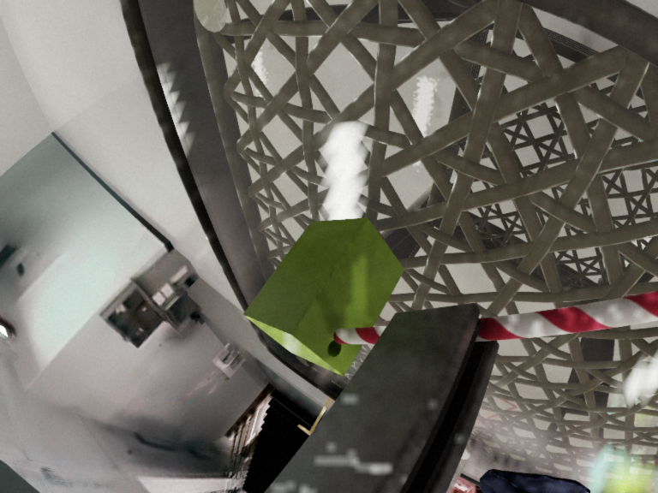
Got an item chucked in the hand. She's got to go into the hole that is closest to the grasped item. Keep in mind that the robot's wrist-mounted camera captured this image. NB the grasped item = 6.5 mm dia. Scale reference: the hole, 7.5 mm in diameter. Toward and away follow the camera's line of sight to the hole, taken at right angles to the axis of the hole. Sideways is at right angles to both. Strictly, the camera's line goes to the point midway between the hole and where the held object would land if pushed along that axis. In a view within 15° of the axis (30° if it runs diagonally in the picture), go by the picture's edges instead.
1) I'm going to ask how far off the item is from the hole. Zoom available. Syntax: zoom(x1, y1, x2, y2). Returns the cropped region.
zoom(300, 280, 400, 380)
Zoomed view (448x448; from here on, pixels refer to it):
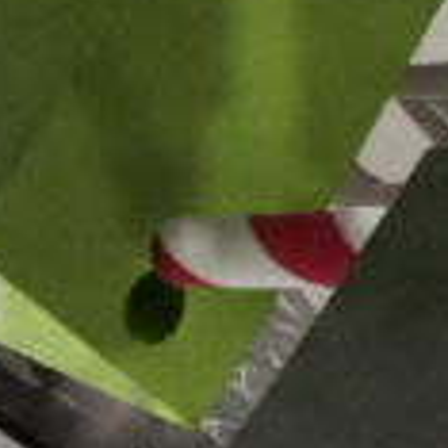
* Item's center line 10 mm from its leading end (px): (248, 250)
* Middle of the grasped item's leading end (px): (178, 251)
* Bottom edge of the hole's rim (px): (142, 344)
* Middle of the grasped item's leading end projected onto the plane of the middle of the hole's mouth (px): (166, 247)
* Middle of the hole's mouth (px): (155, 306)
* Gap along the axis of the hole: 1.7 mm
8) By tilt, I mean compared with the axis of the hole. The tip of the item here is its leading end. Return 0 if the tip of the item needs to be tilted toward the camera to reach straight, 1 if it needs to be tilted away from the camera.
0
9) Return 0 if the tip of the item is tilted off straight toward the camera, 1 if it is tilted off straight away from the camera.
1
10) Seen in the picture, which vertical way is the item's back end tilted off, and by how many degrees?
Up, 11°
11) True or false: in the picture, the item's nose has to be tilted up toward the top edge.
True
